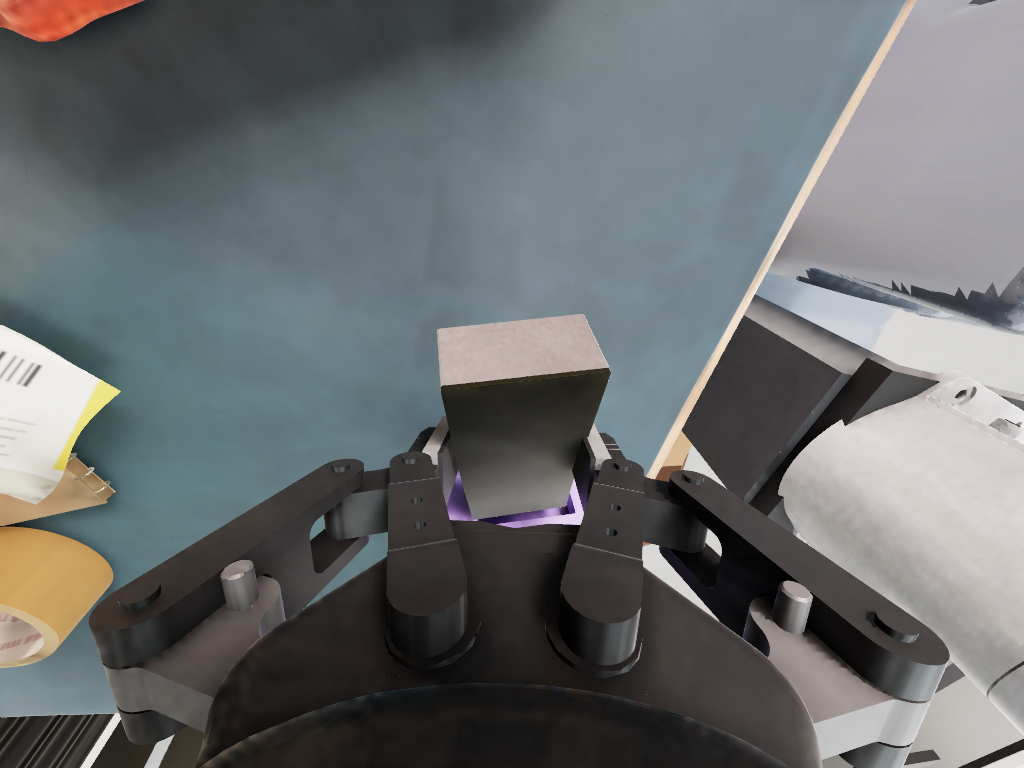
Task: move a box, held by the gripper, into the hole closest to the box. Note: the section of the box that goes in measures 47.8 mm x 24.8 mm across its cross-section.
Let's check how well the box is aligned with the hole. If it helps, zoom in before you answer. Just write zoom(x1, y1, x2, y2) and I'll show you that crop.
zoom(380, 310, 630, 560)
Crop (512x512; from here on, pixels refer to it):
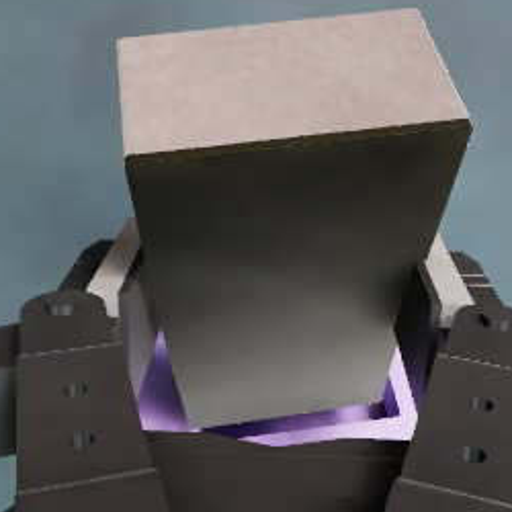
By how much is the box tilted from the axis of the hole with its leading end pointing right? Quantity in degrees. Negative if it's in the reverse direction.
-1
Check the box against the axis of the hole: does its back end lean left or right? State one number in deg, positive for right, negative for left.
1
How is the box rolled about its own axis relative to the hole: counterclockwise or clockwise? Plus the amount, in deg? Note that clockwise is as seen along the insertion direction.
counterclockwise, 1 deg
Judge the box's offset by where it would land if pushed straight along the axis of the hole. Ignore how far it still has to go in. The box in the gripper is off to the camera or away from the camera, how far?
Away from the camera, 1.7 mm.
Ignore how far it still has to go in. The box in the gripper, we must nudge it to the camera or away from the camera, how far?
To the camera, 1.7 mm.
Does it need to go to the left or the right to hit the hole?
right
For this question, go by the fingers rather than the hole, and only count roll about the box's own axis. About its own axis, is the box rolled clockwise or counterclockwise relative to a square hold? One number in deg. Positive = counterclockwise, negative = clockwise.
10
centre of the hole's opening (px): (292, 376)
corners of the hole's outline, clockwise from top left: (191, 339), (377, 315), (400, 416), (198, 444)
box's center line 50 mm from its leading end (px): (281, 276)
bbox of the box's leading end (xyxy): [182, 311, 380, 430]
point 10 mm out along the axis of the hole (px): (292, 361)
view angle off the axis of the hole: 21 deg
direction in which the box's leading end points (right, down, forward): [0.00, 0.60, 0.80]
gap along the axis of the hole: 1.4 mm
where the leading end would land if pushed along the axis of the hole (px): (279, 370)
